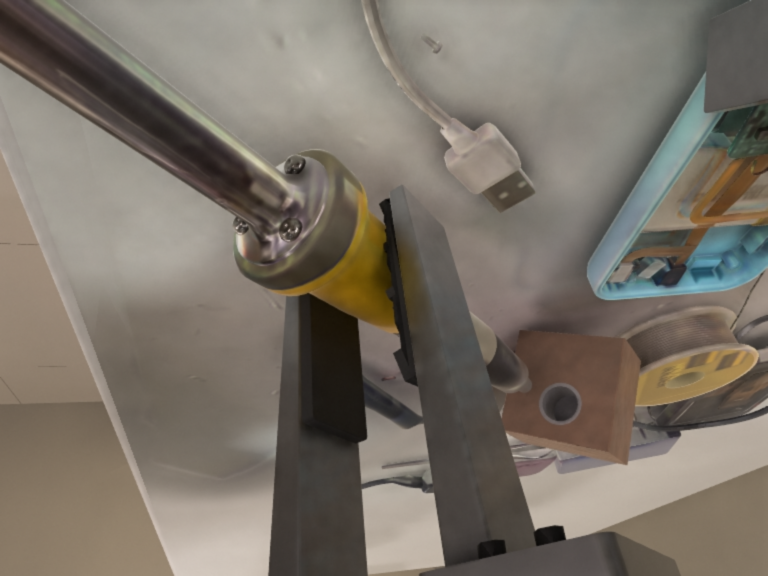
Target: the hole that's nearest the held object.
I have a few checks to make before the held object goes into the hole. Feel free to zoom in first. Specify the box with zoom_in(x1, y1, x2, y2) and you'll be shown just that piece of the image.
zoom_in(460, 330, 600, 470)
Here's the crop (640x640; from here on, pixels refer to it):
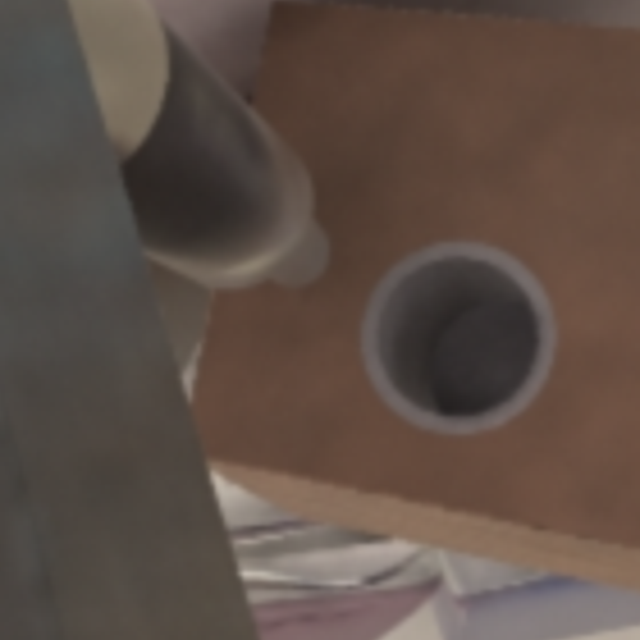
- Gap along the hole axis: 1.8 cm

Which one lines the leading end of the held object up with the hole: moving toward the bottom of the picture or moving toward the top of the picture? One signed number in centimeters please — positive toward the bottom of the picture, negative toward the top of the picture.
0.4

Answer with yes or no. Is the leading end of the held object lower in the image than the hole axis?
No
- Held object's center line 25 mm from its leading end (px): (171, 163)
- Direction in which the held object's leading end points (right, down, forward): [0.57, 0.40, 0.72]

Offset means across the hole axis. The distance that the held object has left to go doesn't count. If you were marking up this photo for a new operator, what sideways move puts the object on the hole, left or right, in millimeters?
Right, 7 mm

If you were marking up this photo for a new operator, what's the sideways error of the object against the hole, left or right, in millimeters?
Left, 7 mm
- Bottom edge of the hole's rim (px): (469, 416)
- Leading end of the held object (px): (295, 251)
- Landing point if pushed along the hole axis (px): (368, 306)
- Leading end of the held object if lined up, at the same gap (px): (386, 282)
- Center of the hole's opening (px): (456, 336)
